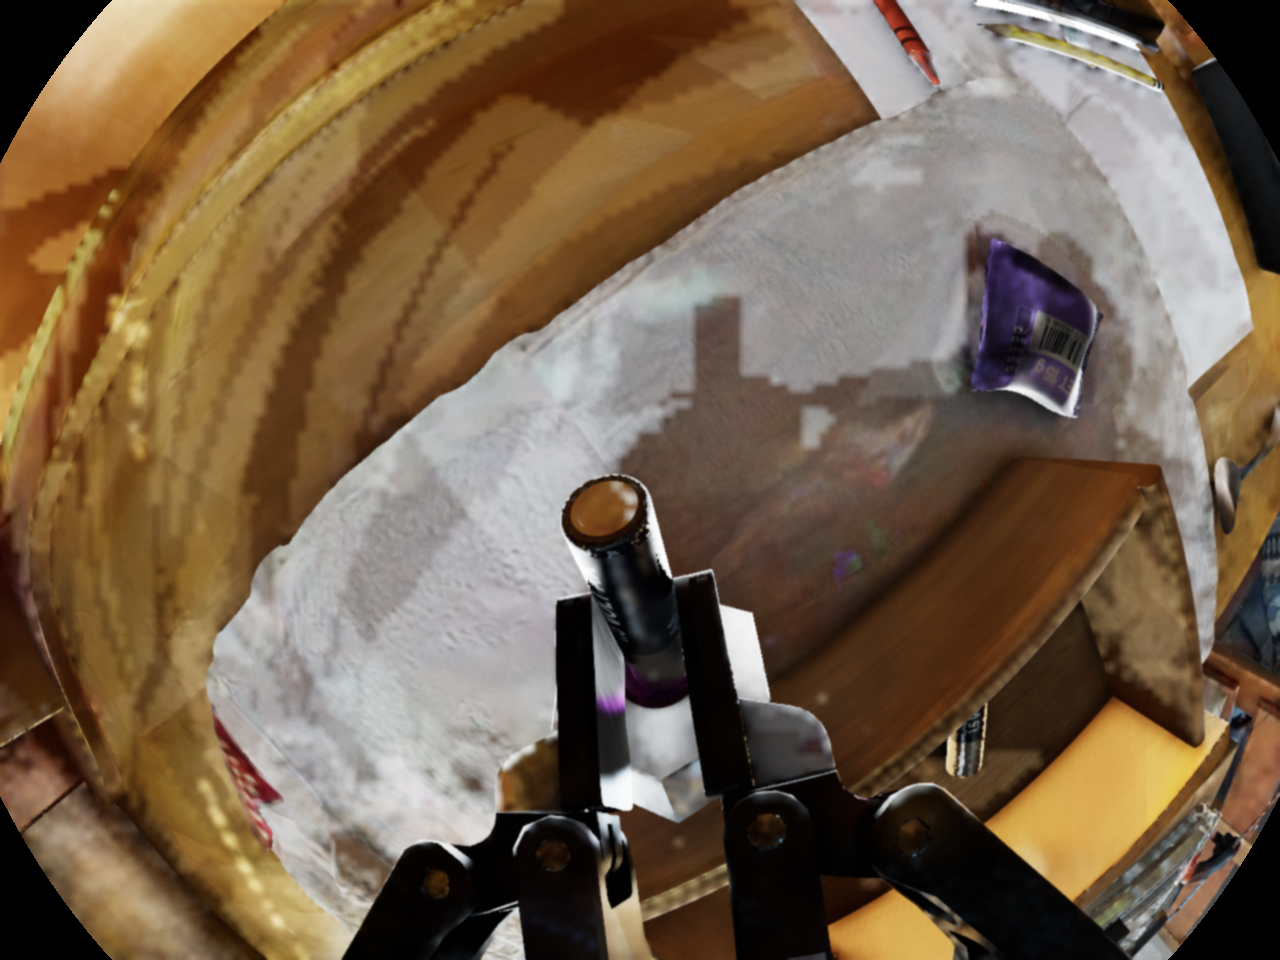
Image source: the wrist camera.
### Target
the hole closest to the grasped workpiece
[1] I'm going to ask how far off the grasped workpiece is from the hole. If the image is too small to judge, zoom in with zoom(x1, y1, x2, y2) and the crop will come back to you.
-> zoom(520, 470, 870, 820)
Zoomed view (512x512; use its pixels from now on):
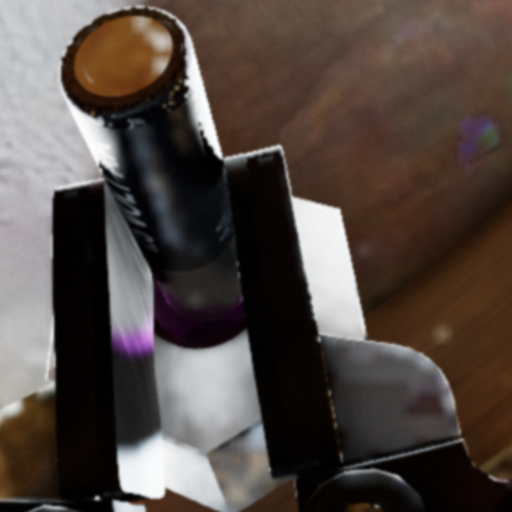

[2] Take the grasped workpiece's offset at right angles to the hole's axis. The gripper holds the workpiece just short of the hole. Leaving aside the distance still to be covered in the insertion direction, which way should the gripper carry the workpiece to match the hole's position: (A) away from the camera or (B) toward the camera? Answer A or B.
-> B

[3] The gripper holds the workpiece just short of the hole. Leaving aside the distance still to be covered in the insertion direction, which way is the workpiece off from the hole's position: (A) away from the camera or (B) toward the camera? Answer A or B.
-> A

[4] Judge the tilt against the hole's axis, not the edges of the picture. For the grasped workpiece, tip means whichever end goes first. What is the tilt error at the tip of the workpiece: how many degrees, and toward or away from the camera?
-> 9.5° away from the camera

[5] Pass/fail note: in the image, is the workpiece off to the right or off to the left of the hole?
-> Off to the right

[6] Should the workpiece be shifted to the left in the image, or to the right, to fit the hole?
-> It should be shifted to the left.

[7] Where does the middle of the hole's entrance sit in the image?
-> (201, 293)

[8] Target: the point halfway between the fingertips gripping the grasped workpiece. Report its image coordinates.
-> (182, 201)

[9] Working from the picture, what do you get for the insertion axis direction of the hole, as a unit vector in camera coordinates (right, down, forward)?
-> [0.17, 0.82, 0.55]

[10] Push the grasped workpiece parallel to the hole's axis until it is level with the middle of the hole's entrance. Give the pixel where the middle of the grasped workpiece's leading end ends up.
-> (209, 287)

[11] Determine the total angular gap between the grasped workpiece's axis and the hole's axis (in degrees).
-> 9.6

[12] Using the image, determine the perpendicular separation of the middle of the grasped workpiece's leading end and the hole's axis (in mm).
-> 1.6
